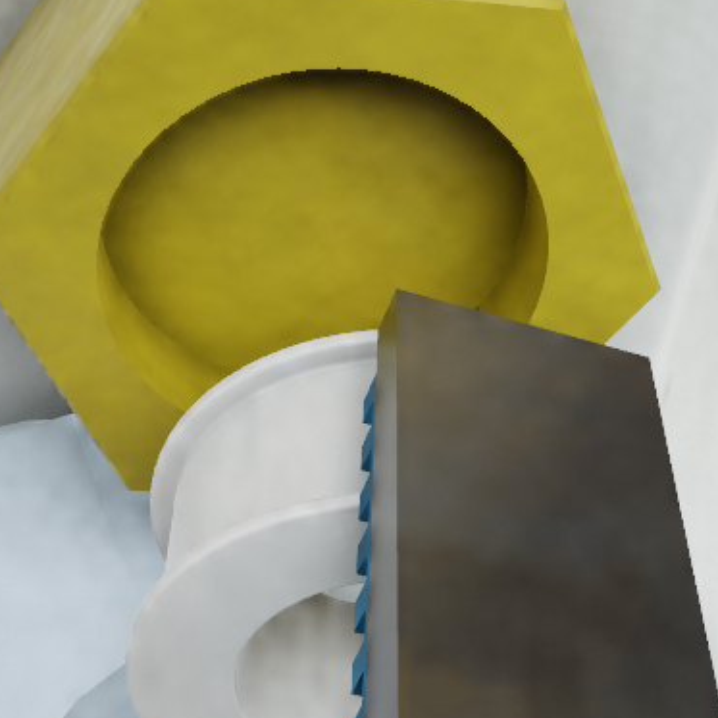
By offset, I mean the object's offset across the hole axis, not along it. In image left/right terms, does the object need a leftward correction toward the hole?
Yes
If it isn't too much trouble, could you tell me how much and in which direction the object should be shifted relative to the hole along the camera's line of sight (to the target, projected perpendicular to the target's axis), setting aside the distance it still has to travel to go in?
6.4 mm toward the camera
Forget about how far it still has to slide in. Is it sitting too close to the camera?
No
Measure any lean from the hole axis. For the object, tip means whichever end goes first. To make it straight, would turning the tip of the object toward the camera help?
No
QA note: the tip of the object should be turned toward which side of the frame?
Left
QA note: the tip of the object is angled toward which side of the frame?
Right
